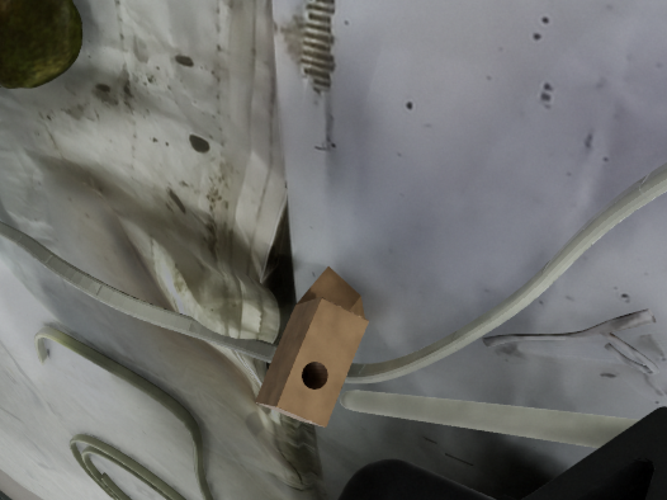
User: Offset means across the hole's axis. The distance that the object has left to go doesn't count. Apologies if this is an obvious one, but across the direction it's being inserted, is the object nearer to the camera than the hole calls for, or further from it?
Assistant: further
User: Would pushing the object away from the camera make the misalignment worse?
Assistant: Yes
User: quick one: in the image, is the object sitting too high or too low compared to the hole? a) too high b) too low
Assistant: b
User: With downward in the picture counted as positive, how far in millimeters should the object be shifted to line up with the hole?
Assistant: -7.7 mm
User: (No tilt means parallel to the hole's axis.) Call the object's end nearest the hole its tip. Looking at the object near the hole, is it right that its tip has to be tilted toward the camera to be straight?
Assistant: No
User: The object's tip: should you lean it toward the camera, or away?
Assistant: away
